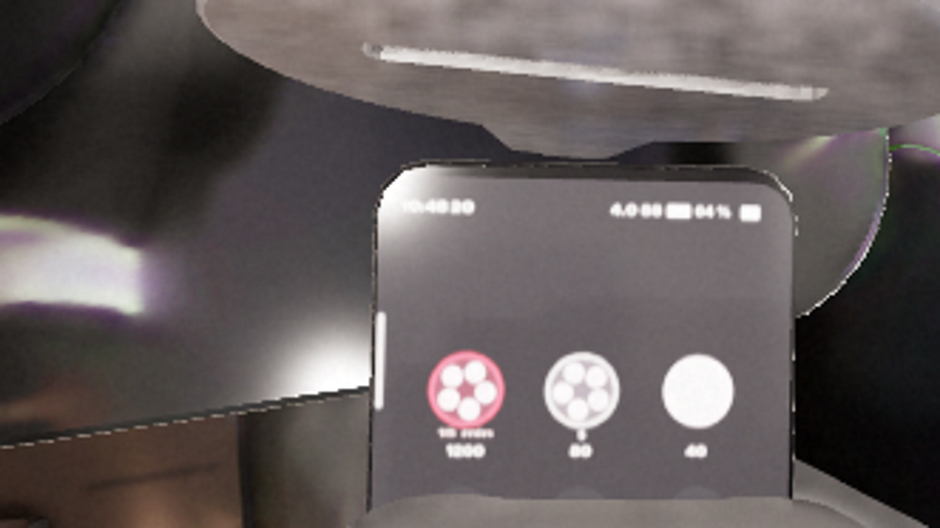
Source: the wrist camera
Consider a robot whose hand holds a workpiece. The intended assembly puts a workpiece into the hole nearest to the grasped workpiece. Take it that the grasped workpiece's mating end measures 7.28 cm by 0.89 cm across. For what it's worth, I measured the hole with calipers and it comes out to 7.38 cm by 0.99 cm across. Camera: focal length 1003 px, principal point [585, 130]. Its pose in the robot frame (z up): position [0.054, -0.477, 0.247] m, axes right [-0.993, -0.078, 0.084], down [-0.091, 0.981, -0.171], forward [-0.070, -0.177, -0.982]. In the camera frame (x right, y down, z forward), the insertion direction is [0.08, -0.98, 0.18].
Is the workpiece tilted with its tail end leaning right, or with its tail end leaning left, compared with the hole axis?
right

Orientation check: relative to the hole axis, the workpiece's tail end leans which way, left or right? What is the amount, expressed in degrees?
right, 3°

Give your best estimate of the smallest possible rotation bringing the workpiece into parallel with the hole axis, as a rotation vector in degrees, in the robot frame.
[8, 0, -4]

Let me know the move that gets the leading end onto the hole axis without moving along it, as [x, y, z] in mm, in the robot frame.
[1.2, 0.0, 16.9]

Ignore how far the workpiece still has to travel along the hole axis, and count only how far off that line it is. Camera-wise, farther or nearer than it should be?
Farther

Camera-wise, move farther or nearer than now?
Nearer

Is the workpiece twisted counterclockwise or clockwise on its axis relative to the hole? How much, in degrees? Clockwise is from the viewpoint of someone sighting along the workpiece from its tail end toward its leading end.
counterclockwise, 1°

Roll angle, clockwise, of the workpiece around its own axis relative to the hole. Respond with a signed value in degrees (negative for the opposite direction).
-1

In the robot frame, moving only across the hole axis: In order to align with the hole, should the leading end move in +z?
yes

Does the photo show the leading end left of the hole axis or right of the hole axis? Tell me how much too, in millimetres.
0 mm

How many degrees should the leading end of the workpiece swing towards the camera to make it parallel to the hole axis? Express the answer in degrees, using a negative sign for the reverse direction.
-8

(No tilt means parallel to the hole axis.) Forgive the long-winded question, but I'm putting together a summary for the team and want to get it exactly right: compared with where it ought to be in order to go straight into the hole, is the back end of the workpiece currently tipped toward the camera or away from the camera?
Away
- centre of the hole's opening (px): [597, 73]
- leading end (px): [589, 162]
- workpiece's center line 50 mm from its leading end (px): [582, 453]
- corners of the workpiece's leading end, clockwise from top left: [400, 157], [777, 166], [765, 166], [405, 158]
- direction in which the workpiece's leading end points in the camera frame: [0.02, -1.00, 0.04]
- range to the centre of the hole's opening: 16.0 cm

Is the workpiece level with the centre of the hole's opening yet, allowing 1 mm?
no
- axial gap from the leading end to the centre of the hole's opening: 12 mm
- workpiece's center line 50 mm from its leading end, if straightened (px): [566, 461]
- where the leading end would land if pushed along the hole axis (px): [594, 96]
